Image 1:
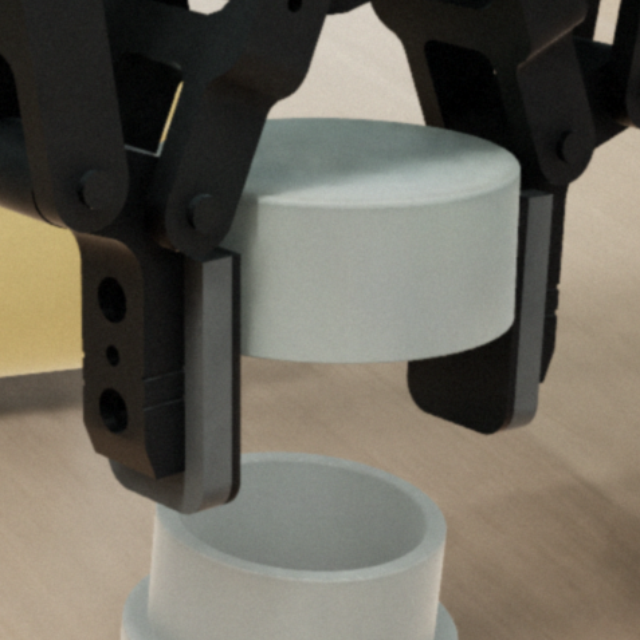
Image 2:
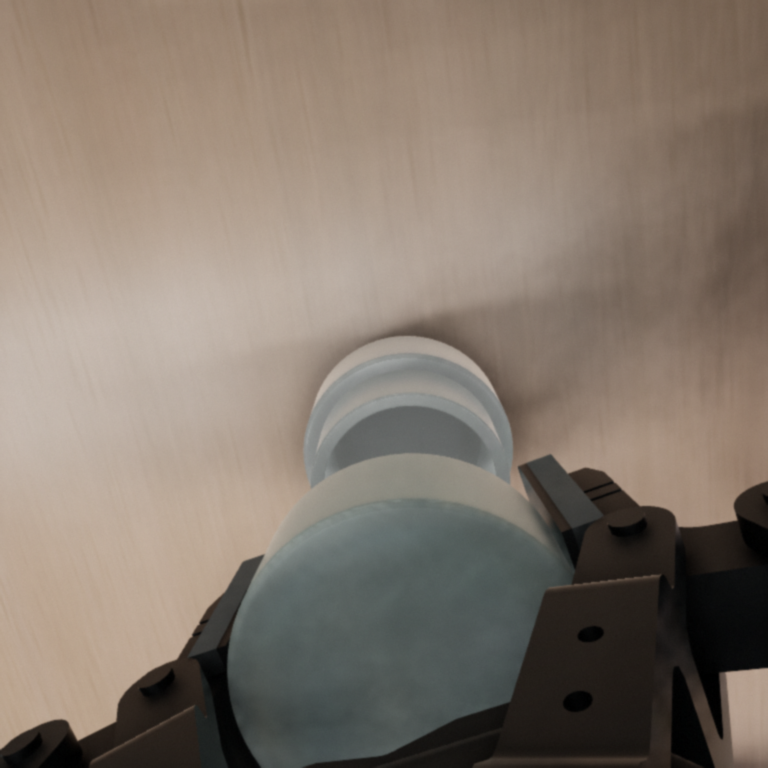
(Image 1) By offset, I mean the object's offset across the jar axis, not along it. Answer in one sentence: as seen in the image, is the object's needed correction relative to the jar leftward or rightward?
Its needed correction is leftward.
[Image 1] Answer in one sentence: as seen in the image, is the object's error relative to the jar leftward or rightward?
Its error is rightward.
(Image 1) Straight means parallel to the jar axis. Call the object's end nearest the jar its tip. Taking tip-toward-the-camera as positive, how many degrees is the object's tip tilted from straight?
6 degrees
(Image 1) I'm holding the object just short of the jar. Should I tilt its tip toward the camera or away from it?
Away from the camera.
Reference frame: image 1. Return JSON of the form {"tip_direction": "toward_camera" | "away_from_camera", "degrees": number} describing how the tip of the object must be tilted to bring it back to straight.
{"tip_direction": "away_from_camera", "degrees": 6}
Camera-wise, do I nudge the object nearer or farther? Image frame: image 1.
farther
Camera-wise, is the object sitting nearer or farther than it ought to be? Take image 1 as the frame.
nearer
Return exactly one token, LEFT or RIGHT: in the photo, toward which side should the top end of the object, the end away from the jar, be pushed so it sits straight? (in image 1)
RIGHT
